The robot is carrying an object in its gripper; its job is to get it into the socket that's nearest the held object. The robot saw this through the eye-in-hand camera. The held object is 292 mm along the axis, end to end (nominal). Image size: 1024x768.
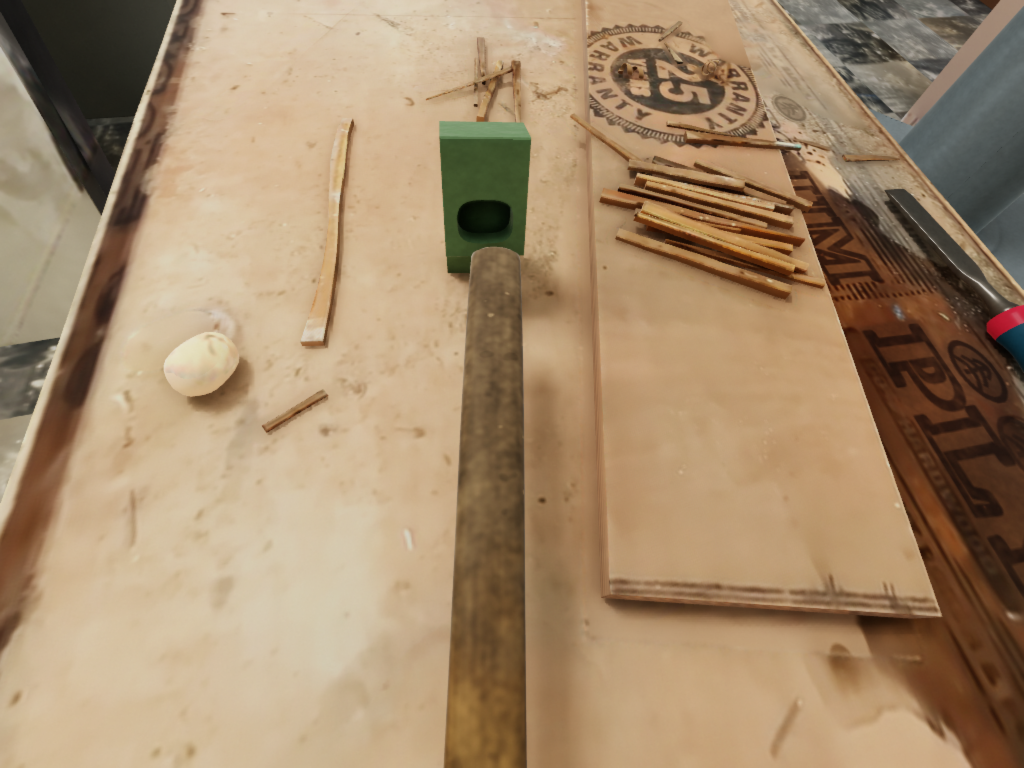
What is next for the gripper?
Swing the object's tail end 8.6° right and 17.8° towards the camera, pivoting on its leading end. Shift the object 3.9 mm towards the camera. Then push it straight in.
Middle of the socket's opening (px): (485, 222)
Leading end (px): (495, 257)
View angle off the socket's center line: 23.0°
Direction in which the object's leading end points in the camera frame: [0.00, -0.87, 0.49]
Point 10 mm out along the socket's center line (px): (486, 230)
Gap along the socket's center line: 34.1 mm
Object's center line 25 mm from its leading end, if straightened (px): (500, 282)
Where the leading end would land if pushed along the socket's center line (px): (490, 228)
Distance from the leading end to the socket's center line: 4.3 mm
